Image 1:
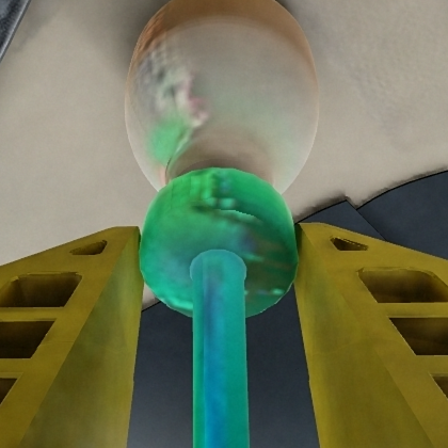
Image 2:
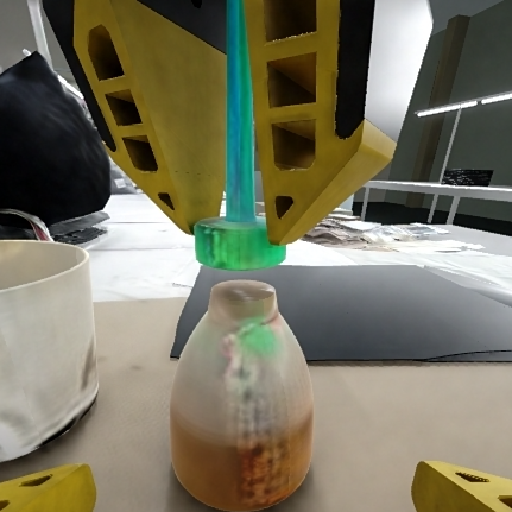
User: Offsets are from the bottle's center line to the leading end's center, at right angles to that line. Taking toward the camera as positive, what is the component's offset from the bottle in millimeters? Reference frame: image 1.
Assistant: 2 mm

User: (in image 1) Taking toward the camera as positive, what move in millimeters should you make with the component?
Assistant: -2 mm
